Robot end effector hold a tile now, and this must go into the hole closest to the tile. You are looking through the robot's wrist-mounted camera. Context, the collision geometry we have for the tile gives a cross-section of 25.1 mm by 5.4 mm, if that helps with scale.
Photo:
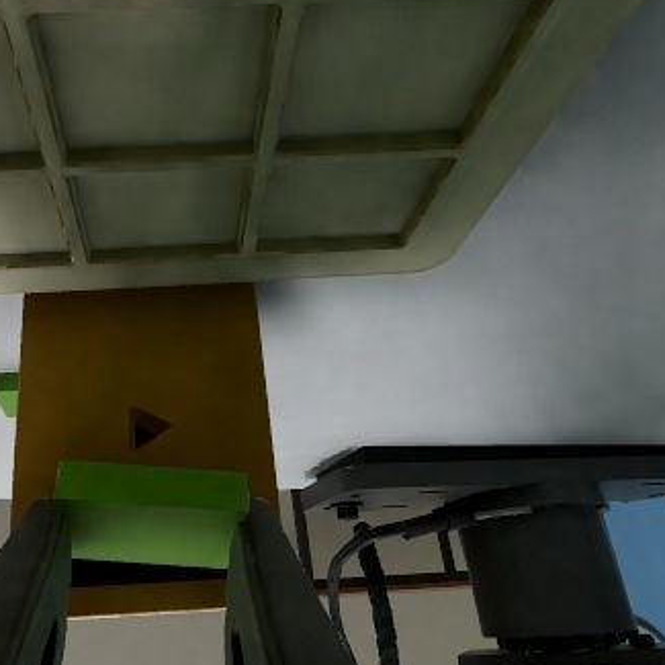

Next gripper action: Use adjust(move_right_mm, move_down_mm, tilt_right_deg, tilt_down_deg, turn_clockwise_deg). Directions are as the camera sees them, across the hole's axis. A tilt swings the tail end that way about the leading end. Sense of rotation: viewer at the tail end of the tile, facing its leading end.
adjust(-0.6, -0.1, -4, 12, -6)
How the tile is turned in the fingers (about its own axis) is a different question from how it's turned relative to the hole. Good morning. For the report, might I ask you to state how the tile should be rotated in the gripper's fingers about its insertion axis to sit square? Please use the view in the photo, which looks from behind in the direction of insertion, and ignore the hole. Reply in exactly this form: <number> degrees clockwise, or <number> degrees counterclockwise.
2.2 degrees counterclockwise
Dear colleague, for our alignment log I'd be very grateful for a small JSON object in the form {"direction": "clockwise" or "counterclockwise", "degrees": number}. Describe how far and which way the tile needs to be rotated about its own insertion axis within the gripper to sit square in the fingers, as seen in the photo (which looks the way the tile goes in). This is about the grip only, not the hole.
{"direction": "counterclockwise", "degrees": 2.2}
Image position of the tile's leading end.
(149, 546)
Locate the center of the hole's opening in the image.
(147, 548)
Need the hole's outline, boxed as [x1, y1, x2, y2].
[54, 509, 242, 589]
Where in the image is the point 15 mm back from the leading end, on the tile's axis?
(151, 512)
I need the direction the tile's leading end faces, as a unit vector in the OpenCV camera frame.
[-0.06, 0.63, 0.77]
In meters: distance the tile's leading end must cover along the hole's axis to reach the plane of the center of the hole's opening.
Hard to tell when looking along the axis: roughly 0.0000 to 0.0130 m. A side view would help.
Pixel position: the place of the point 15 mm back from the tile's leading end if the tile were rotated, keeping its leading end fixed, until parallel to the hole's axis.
(143, 535)
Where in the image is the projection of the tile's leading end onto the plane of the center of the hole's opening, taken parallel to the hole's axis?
(151, 549)
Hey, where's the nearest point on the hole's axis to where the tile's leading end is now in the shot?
(145, 545)
